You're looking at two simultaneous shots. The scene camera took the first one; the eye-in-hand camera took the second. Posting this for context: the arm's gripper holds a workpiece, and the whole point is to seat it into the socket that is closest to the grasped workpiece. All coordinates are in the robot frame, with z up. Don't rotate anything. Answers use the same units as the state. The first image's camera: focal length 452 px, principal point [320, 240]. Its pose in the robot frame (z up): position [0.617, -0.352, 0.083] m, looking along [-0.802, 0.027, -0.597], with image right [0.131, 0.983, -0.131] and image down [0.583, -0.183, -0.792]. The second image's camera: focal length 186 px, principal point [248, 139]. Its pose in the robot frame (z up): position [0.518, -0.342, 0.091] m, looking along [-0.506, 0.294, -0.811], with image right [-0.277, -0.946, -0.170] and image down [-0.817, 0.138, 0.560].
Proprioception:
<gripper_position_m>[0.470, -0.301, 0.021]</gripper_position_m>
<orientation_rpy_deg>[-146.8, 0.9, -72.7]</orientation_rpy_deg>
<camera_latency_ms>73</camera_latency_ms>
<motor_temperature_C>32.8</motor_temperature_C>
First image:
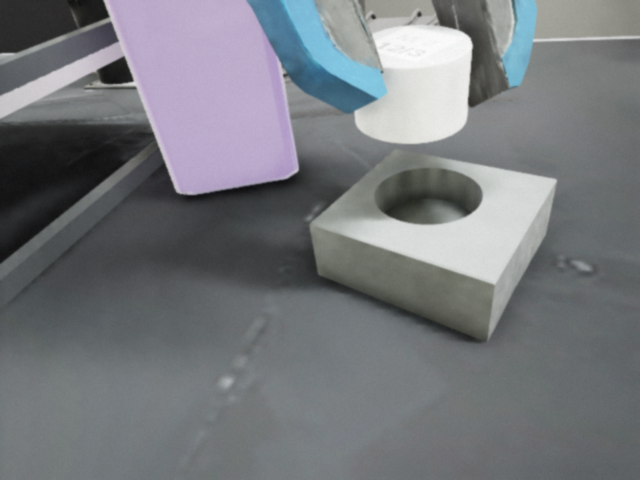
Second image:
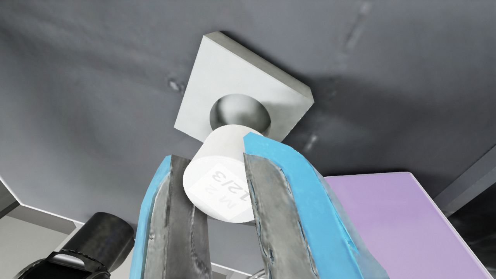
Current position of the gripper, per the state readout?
[0.470, -0.301, 0.021]
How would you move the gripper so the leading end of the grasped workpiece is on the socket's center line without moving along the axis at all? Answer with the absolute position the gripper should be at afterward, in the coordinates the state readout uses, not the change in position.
[0.474, -0.296, 0.021]
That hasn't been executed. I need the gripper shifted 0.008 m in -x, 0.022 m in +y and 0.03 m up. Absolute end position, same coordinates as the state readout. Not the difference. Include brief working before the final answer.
Now at [0.470, -0.301, 0.021]
Move by [-0.008, 0.022, 0.030]
x: 0.470 - 0.008 = 0.462
y: -0.301 + 0.022 = -0.279
z: 0.021 + 0.030 = 0.051
Answer: [0.462, -0.279, 0.051]
